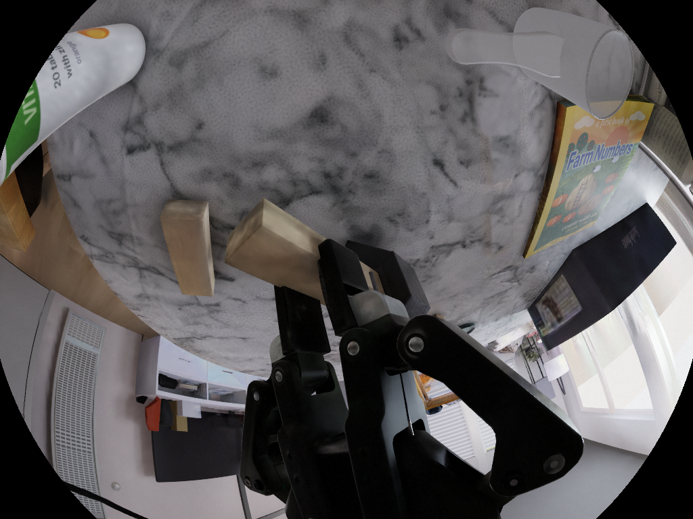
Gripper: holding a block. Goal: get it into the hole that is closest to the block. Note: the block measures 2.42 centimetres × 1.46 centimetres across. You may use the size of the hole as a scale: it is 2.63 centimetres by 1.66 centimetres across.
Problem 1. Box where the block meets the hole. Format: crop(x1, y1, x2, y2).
crop(220, 180, 440, 400)
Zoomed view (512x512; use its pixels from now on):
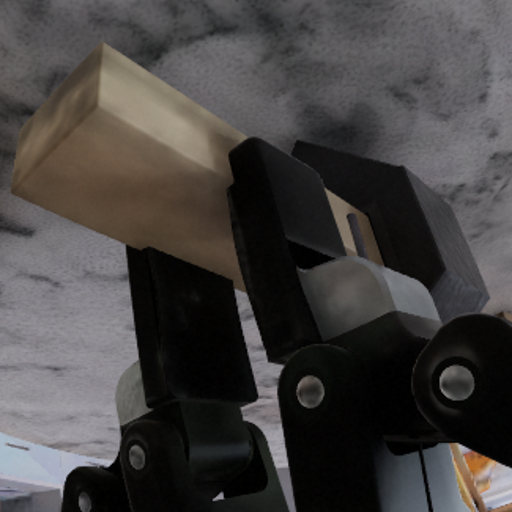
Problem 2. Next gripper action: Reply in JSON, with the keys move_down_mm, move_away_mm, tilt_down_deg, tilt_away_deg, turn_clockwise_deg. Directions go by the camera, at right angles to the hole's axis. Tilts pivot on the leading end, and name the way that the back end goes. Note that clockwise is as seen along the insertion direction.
{"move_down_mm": 0.1, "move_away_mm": 3.0, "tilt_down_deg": 1, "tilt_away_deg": -1, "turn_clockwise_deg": 0}
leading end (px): (334, 266)
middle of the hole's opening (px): (333, 265)
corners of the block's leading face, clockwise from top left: (289, 263), (368, 215), (385, 268), (301, 314)
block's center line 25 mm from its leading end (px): (264, 230)
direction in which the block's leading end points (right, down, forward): [0.62, 0.39, 0.68]
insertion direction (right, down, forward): [0.61, 0.38, 0.70]
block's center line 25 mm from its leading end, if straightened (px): (265, 232)
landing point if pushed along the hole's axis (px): (342, 269)
